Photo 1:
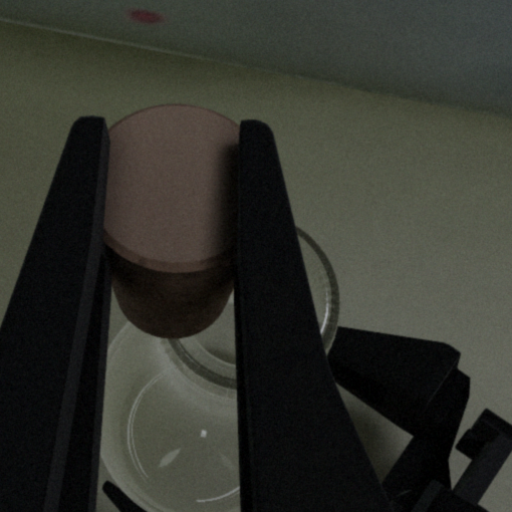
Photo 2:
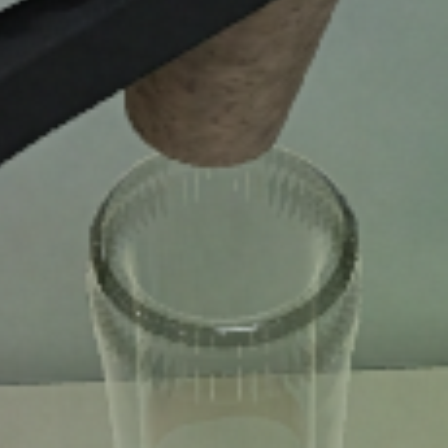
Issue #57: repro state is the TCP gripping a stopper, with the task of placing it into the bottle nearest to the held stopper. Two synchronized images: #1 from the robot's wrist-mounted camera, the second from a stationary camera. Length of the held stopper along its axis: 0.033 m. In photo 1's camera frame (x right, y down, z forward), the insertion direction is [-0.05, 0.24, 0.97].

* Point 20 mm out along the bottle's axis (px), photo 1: (259, 271)
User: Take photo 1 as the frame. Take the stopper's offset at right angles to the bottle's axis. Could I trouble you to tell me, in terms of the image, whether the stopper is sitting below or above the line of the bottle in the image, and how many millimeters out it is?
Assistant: Above, 1 mm
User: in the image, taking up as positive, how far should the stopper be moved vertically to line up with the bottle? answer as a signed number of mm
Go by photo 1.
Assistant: -1 mm
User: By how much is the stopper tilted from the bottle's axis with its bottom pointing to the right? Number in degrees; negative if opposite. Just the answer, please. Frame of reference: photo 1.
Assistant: -1
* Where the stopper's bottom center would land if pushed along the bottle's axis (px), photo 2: (203, 147)
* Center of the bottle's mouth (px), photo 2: (223, 229)
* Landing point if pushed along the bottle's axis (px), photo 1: (172, 292)
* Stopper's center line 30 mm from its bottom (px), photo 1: (176, 194)
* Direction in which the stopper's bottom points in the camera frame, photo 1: [-0.07, 0.43, 0.90]
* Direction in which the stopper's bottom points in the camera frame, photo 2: [-0.11, 0.67, 0.74]
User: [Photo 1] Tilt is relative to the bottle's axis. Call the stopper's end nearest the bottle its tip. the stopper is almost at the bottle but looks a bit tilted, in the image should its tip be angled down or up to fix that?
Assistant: its tip should be angled up.
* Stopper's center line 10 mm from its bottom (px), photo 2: (218, 44)
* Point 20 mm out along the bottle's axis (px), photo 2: (218, 90)
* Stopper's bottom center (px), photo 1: (172, 286)
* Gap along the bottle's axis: 5 mm
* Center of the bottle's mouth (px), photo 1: (250, 298)
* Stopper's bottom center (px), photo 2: (202, 115)
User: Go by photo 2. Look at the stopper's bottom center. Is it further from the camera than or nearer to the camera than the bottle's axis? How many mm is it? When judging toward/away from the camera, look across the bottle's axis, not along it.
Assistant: Further, 12 mm
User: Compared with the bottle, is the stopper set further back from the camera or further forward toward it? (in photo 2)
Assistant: Further back
